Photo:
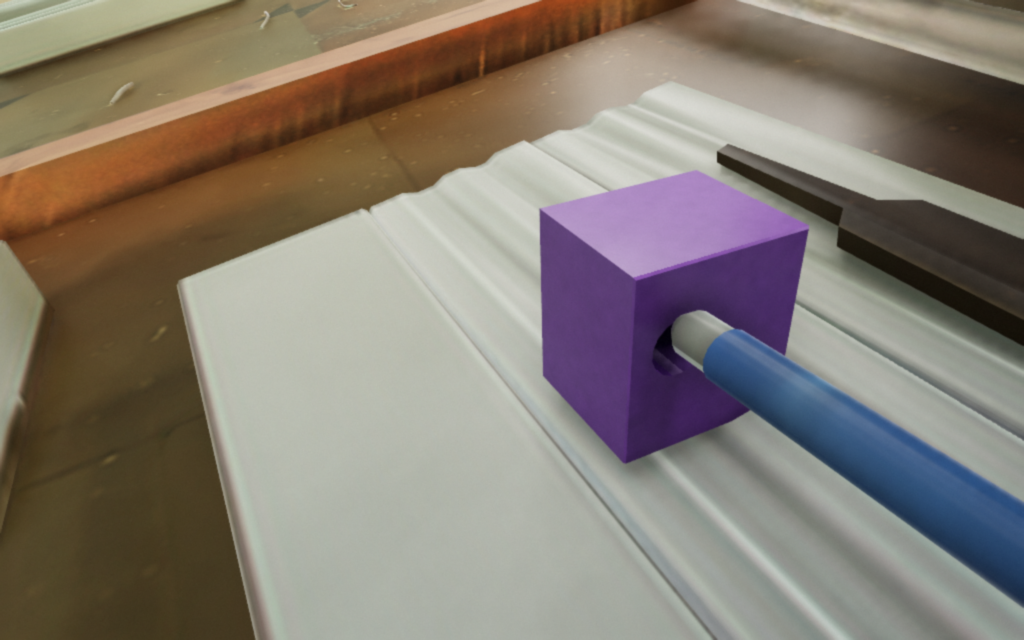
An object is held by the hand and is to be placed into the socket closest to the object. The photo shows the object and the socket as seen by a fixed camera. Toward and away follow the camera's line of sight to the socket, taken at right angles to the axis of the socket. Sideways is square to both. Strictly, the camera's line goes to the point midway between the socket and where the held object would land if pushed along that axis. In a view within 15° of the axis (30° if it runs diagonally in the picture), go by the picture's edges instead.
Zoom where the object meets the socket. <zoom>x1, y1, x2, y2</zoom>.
<zoom>590, 230, 810, 450</zoom>
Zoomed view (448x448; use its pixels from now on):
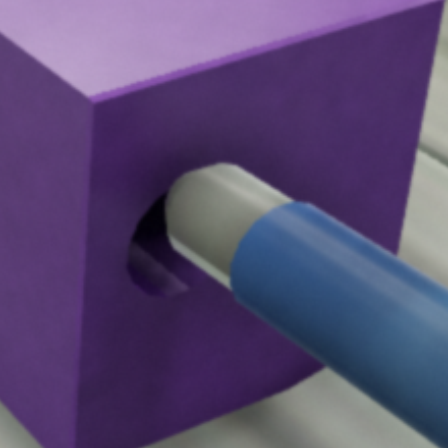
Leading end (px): (188,196)
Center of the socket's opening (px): (184,237)
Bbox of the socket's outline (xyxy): [126, 175, 241, 296]
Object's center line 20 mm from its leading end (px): (347,302)
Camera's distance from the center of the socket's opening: 14.5 cm
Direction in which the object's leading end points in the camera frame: [-0.44, -0.40, 0.81]
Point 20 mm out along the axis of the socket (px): (335,357)
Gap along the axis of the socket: 2.1 mm
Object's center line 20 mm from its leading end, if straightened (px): (347,317)
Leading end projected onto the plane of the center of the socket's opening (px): (173,185)

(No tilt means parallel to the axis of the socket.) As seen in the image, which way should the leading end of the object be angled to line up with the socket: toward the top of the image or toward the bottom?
top

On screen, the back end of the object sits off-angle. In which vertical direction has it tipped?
Up

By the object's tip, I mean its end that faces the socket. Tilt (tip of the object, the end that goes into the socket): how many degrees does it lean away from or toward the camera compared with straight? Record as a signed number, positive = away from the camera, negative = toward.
3°

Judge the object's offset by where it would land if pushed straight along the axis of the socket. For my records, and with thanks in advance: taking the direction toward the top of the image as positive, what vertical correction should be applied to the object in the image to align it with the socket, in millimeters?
-3.1 mm

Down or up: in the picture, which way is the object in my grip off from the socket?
up

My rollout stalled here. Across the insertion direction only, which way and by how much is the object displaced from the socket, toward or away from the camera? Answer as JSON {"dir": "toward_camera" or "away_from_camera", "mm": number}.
{"dir": "toward_camera", "mm": 5.6}
